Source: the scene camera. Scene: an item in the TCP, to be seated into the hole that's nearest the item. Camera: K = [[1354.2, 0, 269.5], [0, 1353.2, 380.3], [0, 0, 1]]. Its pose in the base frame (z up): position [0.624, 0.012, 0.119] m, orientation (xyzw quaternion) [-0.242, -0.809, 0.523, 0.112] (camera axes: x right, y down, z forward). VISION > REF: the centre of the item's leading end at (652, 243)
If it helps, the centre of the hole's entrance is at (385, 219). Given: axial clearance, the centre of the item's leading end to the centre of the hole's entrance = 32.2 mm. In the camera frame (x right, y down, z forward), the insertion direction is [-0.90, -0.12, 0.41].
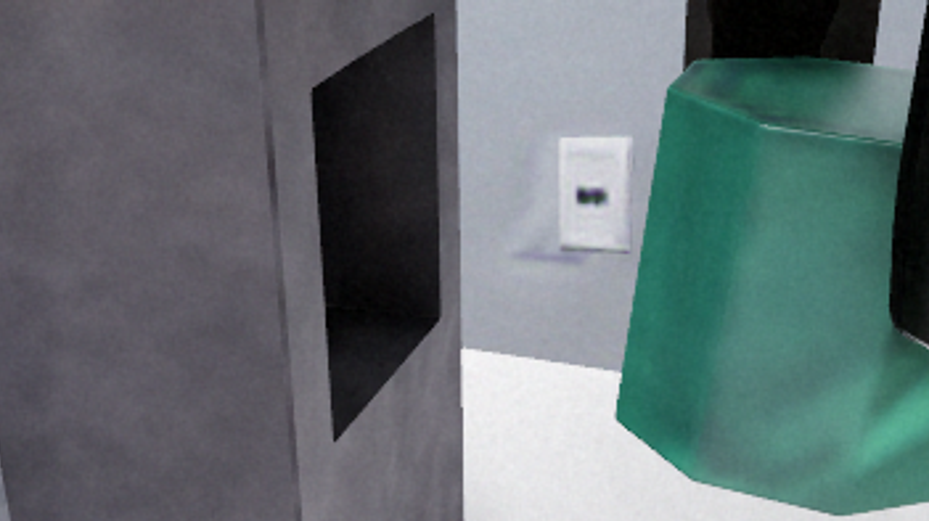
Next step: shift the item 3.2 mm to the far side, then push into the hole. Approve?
Not yet. That move goes the wrong way. Swing the item's rear end 5° toward the top of the picture, pivoting on its leading end. Turn it 3° counterclockwise, as seen from its rear end. Move the item 3.2 mm to the near side. Then push it straight in.
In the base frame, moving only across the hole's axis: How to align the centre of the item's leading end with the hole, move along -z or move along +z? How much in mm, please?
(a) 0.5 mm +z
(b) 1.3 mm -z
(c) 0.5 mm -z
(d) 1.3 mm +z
d
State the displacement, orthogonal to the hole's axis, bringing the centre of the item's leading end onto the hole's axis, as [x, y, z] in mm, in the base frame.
[2.4, 1.6, 1.3]
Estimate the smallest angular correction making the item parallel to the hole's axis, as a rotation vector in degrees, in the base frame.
[5, 3, 1]
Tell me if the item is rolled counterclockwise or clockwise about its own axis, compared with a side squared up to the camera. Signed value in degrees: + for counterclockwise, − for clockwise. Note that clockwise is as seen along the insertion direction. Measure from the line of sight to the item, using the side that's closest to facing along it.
+19
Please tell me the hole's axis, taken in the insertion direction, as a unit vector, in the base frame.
[0.56, -0.83, 0.00]
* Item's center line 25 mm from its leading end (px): (880, 283)
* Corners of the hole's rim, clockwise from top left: (310, 87), (434, 10), (441, 318), (332, 446)
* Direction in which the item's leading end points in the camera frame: [-0.90, -0.22, 0.38]
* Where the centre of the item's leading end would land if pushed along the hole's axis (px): (394, 222)
